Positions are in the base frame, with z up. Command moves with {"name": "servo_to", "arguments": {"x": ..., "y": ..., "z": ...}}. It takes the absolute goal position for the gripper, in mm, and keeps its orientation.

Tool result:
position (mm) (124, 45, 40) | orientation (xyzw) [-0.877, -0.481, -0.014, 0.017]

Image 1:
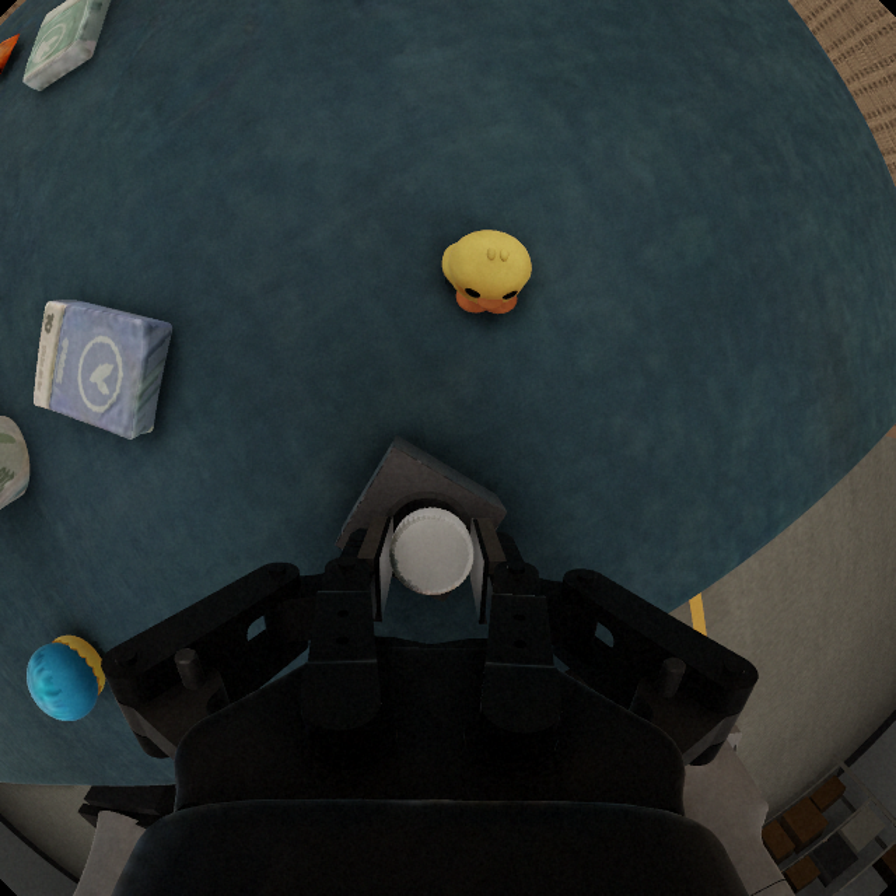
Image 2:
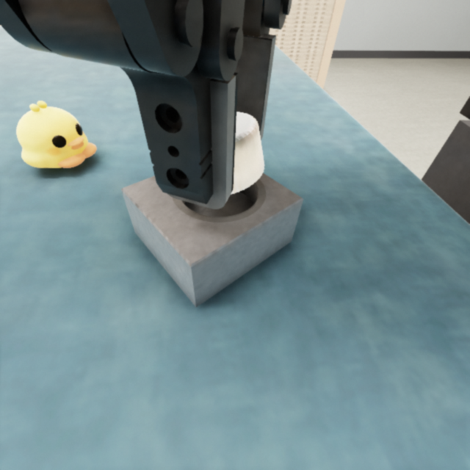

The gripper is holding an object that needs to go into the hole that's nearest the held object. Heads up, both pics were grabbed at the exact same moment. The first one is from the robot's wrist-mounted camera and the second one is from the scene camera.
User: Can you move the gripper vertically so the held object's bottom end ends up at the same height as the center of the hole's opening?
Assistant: {"name": "servo_to", "arguments": {"x": 124, "y": 45, "z": 33}}

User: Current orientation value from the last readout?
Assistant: [-0.877, -0.481, -0.014, 0.017]
